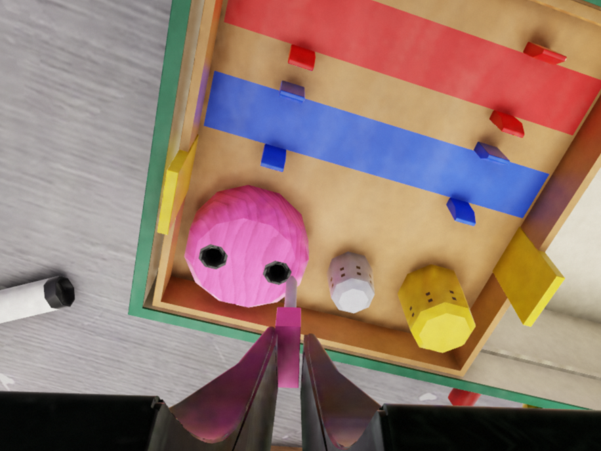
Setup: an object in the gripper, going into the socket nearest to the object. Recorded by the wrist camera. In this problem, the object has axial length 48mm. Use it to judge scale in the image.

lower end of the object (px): [291, 277]
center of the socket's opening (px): [277, 272]
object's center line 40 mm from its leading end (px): [288, 341]
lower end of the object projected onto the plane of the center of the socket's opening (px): [292, 274]
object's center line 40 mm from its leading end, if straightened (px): [289, 351]

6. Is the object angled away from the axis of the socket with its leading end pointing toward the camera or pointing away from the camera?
away
